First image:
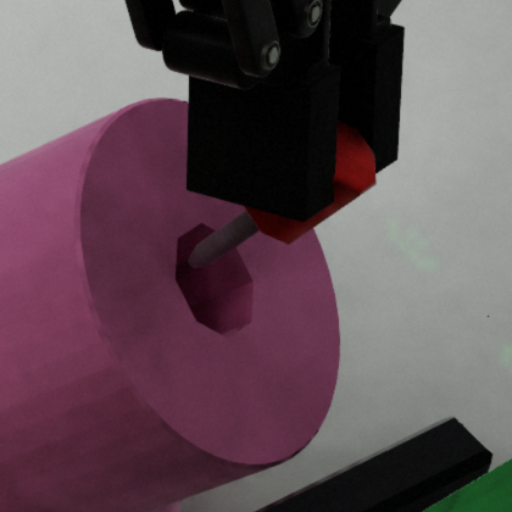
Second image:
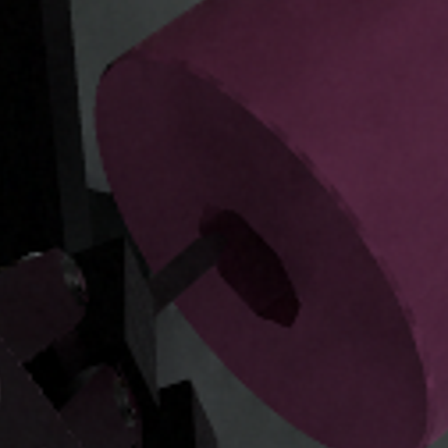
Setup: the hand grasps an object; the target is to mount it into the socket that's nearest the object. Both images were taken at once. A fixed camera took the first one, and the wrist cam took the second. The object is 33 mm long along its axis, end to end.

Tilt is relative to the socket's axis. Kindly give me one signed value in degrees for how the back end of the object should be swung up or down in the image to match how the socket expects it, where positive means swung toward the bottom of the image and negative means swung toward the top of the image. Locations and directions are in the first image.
+10°
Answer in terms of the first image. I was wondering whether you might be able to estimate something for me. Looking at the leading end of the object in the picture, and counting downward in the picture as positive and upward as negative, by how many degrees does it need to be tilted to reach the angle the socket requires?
-10°
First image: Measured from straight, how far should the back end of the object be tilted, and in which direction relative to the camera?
2°, away from the camera
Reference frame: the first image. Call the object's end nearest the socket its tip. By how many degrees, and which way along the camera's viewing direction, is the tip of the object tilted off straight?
2° away from the camera
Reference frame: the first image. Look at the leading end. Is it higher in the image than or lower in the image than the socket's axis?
higher
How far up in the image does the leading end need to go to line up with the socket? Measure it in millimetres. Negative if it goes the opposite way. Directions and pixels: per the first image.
-3.4
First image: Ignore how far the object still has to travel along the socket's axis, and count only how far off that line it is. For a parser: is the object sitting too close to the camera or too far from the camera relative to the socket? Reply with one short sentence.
It is too close to the camera.
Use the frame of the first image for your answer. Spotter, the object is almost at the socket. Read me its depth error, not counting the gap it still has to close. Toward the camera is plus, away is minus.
+7.9 mm
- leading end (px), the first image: (191, 263)
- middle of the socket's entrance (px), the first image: (214, 280)
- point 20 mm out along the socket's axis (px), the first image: (321, 236)
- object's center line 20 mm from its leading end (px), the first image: (284, 197)
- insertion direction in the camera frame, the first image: [-0.74, 0.29, 0.61]
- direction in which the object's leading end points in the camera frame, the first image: [-0.64, 0.43, 0.64]
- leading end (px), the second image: (223, 236)
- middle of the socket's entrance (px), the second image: (247, 265)
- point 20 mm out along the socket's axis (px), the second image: (110, 369)
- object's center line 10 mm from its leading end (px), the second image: (161, 289)
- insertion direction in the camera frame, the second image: [0.78, -0.54, 0.33]
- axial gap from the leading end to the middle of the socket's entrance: 3.3 mm
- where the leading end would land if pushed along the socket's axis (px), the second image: (246, 219)
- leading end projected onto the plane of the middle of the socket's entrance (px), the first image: (173, 270)
